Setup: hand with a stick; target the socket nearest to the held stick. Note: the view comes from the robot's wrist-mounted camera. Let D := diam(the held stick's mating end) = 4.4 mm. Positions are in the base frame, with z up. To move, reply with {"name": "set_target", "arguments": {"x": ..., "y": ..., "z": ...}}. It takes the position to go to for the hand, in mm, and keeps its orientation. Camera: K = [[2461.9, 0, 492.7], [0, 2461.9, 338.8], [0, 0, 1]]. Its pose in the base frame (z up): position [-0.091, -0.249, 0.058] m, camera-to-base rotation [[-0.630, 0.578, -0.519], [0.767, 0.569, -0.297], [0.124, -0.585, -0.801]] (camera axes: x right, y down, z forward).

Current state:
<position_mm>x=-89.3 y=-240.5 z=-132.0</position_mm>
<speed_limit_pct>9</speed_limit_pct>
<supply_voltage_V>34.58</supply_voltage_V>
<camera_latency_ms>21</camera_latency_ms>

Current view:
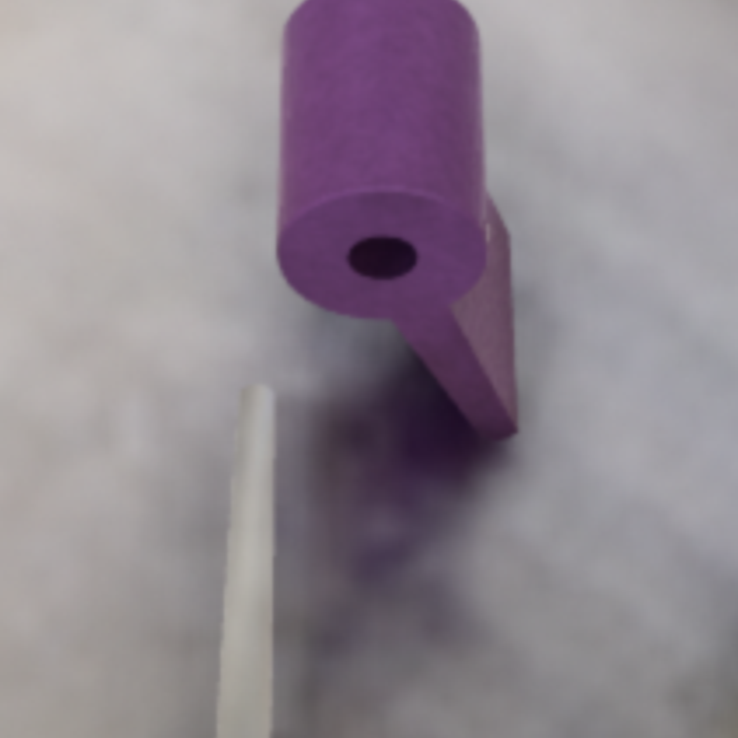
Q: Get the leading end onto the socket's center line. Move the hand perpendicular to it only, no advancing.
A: {"name": "set_target", "arguments": {"x": -97.2, "y": -231.5, "z": -125.6}}
